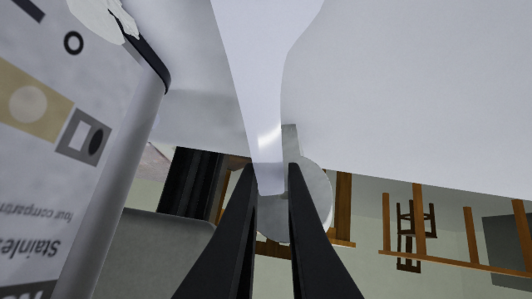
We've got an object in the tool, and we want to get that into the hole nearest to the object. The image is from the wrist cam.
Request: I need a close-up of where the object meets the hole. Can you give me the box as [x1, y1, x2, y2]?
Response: [210, 140, 320, 250]
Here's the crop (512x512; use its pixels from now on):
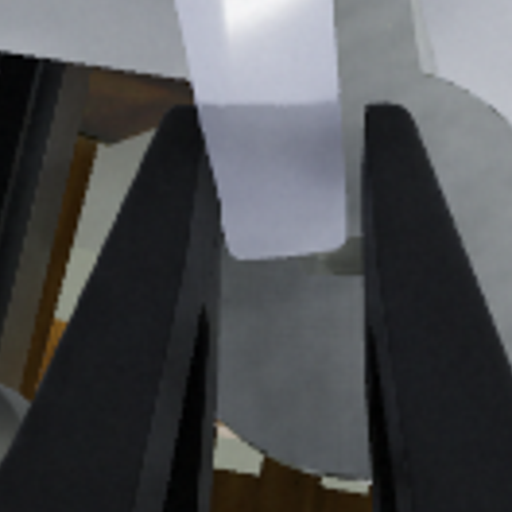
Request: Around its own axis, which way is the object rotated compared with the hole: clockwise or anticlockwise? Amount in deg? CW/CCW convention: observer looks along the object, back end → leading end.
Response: 9° anticlockwise
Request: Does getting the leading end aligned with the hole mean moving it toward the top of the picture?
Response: Yes
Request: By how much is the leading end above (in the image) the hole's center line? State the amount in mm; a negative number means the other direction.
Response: -2.7
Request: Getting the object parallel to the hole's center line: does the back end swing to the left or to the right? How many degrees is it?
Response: 12° left
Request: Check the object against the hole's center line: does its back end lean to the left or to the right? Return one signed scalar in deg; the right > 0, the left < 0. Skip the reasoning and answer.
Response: 12
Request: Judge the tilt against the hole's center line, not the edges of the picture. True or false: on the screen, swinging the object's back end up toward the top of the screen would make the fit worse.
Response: True
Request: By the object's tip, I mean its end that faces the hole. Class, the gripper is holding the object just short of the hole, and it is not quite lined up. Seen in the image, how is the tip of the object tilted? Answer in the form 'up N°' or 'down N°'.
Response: down 4°
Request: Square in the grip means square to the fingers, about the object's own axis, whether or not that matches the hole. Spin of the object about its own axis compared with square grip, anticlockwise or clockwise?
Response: Anticlockwise
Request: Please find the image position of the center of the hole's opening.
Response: (355, 256)
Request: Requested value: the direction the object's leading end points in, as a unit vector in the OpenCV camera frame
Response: [0.04, 0.46, 0.89]
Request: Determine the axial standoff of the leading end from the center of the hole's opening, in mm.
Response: 17.5
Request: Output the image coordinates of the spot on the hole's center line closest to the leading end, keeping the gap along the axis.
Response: (328, 221)
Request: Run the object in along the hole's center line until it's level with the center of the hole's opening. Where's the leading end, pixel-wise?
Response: (319, 280)
